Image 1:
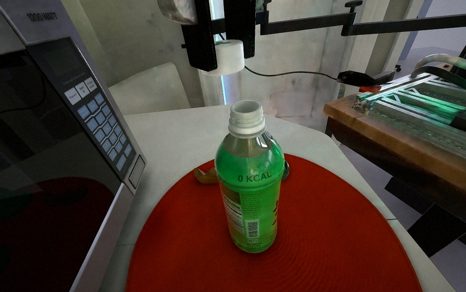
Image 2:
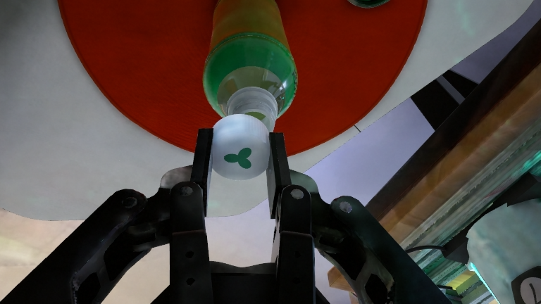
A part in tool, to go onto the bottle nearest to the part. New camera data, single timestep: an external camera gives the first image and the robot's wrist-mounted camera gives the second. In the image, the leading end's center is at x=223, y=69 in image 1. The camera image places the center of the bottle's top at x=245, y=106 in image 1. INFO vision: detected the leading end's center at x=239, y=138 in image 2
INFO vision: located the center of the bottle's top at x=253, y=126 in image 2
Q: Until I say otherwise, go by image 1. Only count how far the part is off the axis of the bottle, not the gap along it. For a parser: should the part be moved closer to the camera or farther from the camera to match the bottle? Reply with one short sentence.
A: It should be moved closer to the camera.
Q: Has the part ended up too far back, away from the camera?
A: Yes
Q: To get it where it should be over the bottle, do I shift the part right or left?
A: right
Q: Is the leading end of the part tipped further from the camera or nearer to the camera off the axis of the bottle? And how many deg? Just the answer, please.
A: 0°
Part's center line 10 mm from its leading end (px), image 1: x=221, y=53
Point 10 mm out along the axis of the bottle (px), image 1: x=245, y=94
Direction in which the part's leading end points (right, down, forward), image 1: [0.10, 0.78, 0.61]
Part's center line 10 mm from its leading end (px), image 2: x=239, y=150
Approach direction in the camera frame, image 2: [-0.07, -0.62, 0.78]
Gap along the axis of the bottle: 29 mm
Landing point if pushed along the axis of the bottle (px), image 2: x=239, y=109
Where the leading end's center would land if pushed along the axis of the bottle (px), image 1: x=227, y=106
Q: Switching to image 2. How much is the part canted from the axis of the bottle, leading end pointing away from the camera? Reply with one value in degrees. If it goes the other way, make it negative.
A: 0
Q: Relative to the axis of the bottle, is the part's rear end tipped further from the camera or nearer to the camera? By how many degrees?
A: 0°
